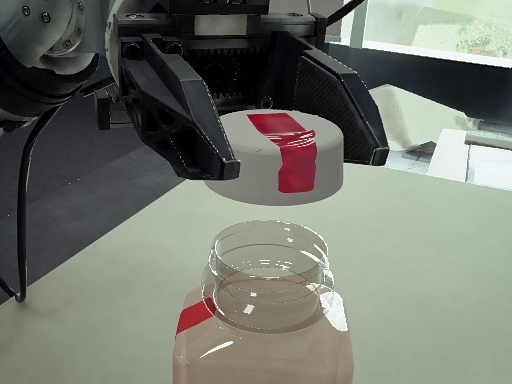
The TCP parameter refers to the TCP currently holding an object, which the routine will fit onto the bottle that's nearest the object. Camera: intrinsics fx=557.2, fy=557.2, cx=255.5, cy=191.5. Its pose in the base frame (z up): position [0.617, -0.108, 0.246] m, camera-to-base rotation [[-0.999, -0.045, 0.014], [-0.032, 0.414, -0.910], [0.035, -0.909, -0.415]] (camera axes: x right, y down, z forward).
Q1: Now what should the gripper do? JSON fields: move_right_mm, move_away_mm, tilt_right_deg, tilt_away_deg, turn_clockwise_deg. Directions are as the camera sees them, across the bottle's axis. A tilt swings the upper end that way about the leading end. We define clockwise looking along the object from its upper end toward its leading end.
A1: {"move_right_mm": 0.2, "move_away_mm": -1.7, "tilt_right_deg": 0, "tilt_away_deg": 0, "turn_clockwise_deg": 0}

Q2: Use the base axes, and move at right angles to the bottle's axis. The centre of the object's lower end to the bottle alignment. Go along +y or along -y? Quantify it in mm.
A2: +y, 1.7 mm

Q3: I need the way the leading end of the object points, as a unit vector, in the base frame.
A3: [0.00, 0.01, -1.00]

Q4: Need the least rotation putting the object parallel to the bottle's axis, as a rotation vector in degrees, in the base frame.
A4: [0, 0, 0]

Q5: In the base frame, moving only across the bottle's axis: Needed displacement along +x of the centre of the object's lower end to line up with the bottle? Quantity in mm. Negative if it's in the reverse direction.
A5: -0.2
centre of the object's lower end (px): (272, 176)
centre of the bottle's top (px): (269, 245)
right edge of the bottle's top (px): (328, 249)
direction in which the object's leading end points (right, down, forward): [-0.03, 0.91, 0.41]
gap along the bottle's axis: 22.0 mm
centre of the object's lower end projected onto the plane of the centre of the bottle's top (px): (268, 243)
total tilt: 0°
